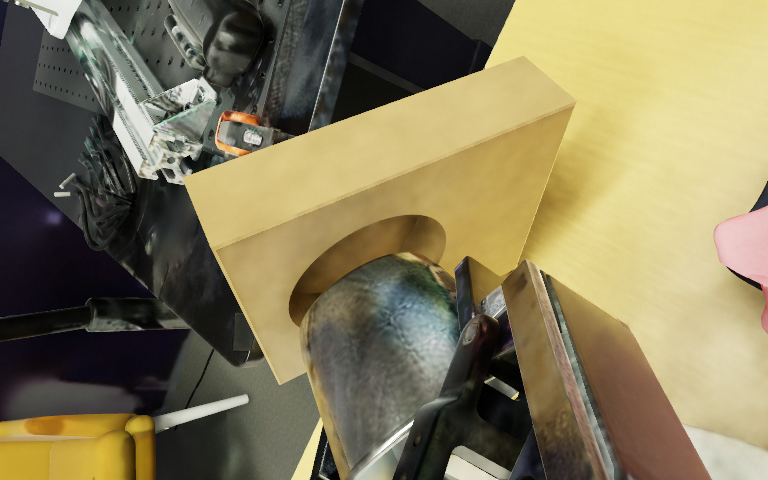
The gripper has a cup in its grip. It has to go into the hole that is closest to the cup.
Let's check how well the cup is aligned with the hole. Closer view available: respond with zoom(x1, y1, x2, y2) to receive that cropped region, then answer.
zoom(140, 90, 510, 460)
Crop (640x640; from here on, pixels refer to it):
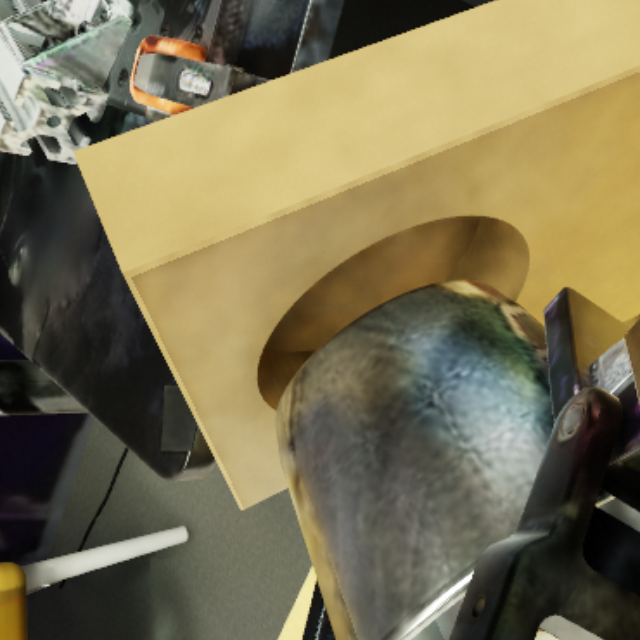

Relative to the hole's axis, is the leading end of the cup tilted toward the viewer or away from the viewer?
Toward

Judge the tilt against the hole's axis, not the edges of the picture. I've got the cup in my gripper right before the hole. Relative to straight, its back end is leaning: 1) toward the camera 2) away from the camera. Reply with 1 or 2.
2

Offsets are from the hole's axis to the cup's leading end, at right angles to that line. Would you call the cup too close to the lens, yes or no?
No

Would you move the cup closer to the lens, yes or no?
Yes

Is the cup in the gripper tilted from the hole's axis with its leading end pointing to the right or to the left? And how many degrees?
Left, 2°

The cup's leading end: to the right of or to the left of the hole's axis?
Left

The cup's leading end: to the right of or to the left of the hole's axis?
Left
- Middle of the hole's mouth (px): [400, 326]
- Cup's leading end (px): [389, 363]
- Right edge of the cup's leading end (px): [495, 293]
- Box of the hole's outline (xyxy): [258, 215, 528, 419]
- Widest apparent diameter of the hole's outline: 306 px
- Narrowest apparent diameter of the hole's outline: 148 px
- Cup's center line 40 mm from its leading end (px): [488, 516]
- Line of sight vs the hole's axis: 61°
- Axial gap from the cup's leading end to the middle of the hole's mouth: 5.8 mm
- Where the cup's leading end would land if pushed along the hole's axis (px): [378, 343]
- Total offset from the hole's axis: 6.4 mm
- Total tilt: 4°
